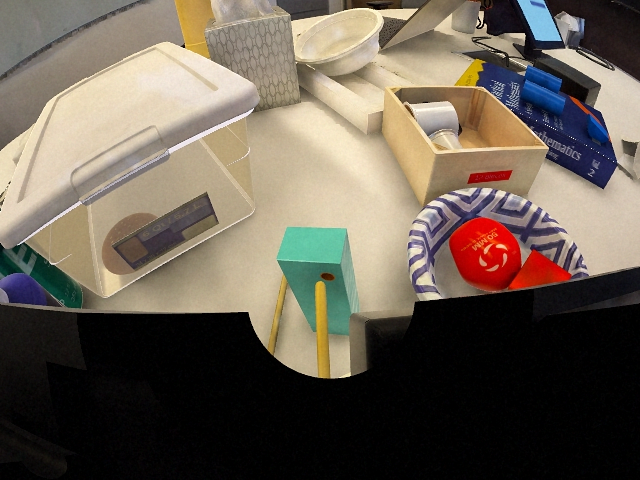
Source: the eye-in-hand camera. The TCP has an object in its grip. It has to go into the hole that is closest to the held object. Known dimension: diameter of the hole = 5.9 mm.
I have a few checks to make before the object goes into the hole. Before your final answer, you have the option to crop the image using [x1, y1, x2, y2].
[280, 240, 380, 340]
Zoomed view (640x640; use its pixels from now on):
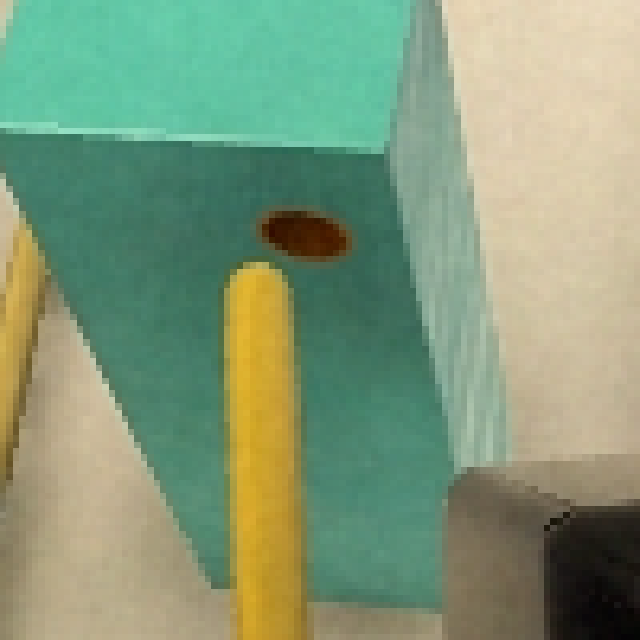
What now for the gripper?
Tilt the object's back end 13° left, pivoting on its leading end. Move the object 3 mm right and 4 mm away from the camera. Then guide it straight in.
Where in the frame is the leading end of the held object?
(257, 276)
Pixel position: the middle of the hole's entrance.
(304, 235)
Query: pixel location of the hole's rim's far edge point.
(300, 255)
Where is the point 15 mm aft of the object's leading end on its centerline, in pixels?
(265, 470)
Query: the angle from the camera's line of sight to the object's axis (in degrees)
60°
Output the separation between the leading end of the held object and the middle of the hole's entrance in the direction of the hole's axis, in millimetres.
7 mm
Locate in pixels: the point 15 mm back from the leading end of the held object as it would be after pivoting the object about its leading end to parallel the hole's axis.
(214, 467)
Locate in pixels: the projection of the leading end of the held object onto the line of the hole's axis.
(288, 311)
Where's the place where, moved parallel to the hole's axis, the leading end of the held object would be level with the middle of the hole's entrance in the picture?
(274, 199)
